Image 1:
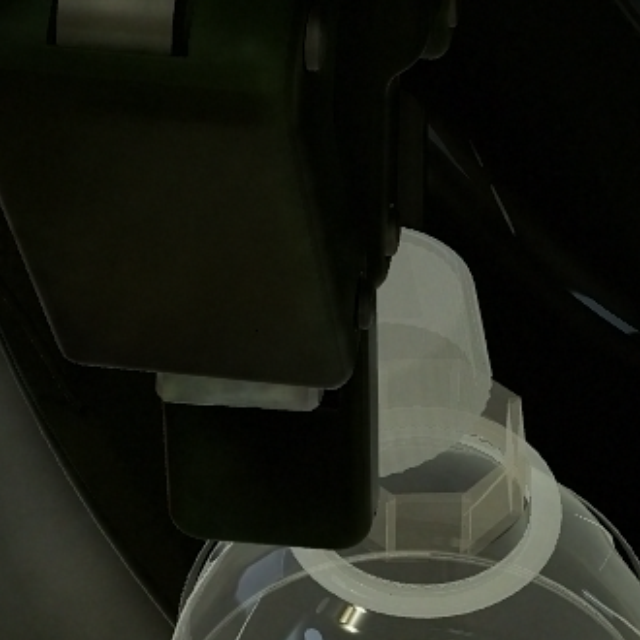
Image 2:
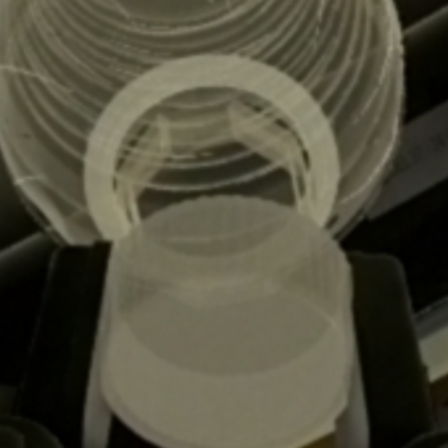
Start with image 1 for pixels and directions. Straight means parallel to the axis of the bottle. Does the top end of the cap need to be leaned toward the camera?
Yes
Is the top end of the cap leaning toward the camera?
No
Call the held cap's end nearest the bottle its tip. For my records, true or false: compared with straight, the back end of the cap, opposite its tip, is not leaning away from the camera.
False
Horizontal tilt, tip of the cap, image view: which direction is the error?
Right
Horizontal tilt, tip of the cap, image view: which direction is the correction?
Left
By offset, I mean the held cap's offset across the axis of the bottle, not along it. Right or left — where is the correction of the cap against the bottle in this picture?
Right
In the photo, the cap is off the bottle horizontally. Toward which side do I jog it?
The right side
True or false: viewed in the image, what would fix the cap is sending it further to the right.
True
